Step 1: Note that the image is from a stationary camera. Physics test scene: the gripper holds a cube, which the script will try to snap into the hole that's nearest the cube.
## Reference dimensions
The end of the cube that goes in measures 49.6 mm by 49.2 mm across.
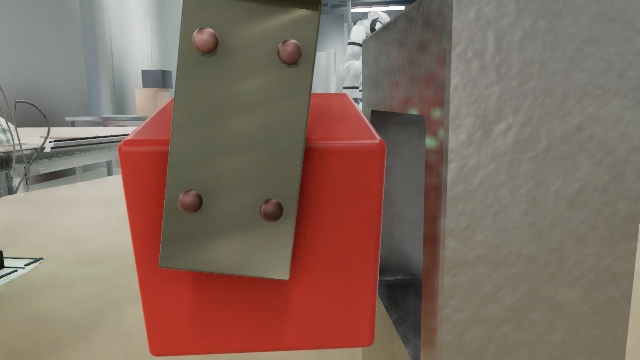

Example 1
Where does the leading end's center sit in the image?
(361, 205)

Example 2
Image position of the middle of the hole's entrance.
(390, 218)

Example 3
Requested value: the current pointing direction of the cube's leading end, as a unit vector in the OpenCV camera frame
[1.00, -0.02, 0.08]

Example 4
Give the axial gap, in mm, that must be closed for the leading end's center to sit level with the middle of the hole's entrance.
6.0 mm

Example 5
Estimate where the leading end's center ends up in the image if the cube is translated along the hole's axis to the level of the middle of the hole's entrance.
(384, 205)

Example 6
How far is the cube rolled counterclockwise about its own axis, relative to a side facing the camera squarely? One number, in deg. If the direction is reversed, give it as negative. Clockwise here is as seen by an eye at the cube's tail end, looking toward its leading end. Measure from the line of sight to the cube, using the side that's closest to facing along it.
-25

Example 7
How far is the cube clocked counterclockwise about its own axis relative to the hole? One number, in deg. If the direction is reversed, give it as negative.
-11

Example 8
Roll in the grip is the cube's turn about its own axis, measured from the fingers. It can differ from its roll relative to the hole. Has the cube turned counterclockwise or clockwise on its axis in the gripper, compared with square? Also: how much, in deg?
Clockwise, 13°

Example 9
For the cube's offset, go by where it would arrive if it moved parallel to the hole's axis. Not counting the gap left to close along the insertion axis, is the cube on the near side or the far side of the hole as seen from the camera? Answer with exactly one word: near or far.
far

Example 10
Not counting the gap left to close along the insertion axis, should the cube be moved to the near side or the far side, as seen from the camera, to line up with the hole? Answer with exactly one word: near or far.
near
